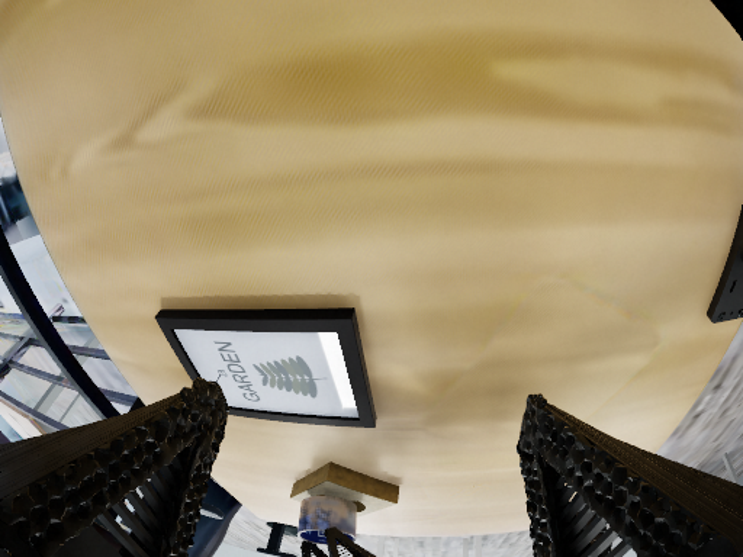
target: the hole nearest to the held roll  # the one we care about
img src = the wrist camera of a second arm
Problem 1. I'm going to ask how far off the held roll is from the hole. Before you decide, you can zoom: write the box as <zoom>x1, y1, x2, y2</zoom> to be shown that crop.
<zoom>230, 407, 380, 557</zoom>
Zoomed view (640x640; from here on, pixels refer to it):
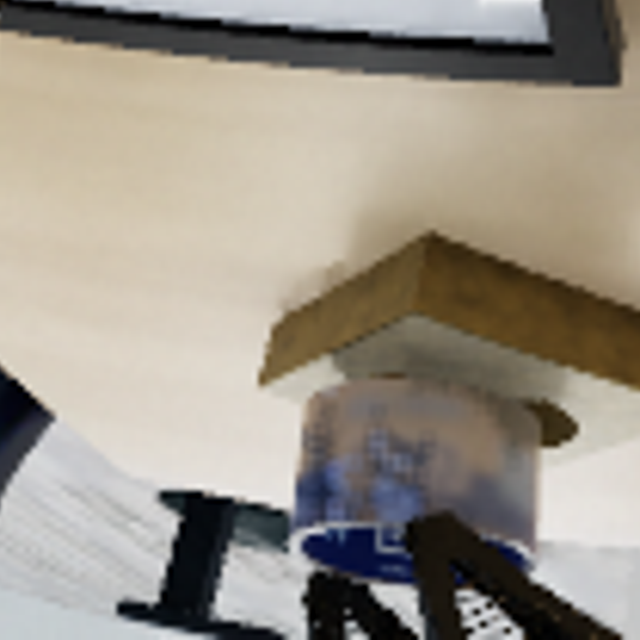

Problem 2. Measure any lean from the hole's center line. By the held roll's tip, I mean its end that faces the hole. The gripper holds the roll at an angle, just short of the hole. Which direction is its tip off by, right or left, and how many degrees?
Left, 7 degrees

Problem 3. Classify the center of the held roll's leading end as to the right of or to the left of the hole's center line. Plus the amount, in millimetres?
Can't tell exactly from this view: somewhere between 21.0 mm left and 11.0 mm left. I'd look again from closer, or from another side.

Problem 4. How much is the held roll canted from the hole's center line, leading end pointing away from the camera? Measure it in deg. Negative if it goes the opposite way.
5

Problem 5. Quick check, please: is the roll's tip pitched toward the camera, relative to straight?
No

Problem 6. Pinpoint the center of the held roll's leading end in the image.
(421, 423)

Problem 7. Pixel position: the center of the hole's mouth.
(465, 414)

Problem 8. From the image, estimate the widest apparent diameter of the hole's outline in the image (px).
229

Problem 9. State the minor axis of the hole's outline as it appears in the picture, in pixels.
67

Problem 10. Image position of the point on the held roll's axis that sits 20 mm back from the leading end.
(418, 473)

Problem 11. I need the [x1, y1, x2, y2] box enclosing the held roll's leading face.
[303, 377, 540, 463]

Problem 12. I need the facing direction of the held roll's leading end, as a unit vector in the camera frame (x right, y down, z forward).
[-0.01, -0.50, 0.87]

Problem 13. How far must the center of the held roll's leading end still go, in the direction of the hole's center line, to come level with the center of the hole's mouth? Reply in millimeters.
Can't tell exactly at this size: about 0 to 33 mm. A closer look would settle it.

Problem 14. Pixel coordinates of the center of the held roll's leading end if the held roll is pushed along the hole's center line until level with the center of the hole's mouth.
(428, 389)

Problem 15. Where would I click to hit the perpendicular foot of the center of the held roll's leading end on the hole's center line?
(459, 447)

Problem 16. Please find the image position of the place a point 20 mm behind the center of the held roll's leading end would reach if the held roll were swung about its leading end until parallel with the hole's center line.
(411, 474)
